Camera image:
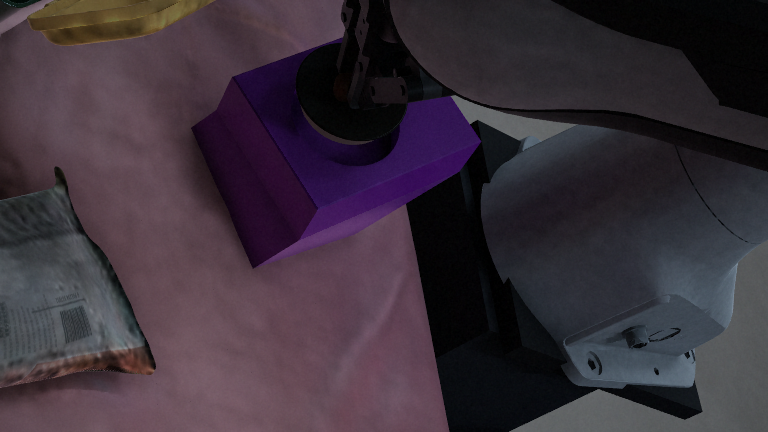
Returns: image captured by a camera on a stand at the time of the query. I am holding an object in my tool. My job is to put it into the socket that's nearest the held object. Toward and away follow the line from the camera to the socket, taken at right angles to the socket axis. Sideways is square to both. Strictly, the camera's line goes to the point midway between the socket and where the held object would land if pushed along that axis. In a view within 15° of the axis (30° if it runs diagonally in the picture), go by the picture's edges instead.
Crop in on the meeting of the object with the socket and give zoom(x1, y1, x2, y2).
zoom(260, 30, 480, 250)
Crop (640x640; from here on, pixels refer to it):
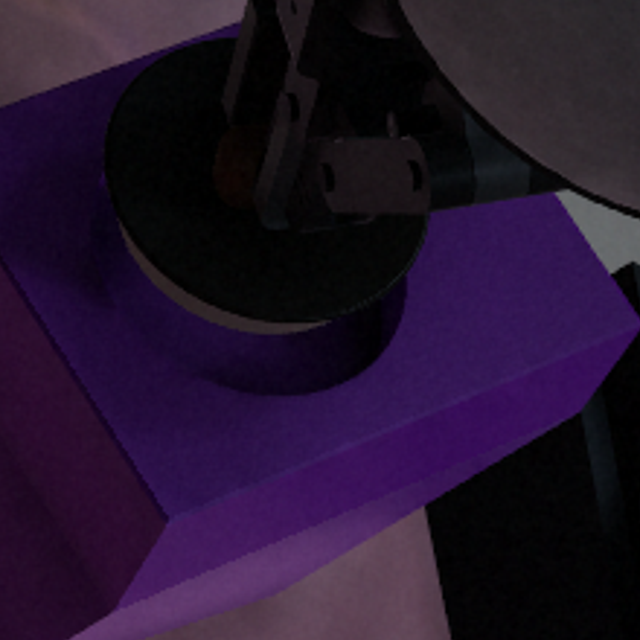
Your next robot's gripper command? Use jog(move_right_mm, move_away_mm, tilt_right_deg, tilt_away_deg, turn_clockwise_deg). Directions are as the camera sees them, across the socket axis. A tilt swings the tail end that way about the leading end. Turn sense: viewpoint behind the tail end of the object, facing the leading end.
jog(3.3, 2.8, 3, 2, 0)
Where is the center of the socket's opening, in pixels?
x=250, y=252
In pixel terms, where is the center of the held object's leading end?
x=249, y=217
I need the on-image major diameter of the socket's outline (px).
333 px
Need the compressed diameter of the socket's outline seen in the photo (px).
262 px
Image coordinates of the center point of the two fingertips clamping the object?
x=303, y=140
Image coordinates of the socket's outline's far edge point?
x=315, y=141
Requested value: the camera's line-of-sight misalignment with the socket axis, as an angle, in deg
37.8 degrees
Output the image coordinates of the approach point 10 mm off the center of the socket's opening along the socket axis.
x=267, y=223
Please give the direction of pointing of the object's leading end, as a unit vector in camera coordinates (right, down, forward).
[-0.27, 0.48, 0.84]
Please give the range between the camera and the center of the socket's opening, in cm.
88.6 cm
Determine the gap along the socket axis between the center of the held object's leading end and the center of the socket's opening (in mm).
12.5 mm
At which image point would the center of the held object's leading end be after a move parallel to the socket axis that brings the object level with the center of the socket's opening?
x=228, y=253
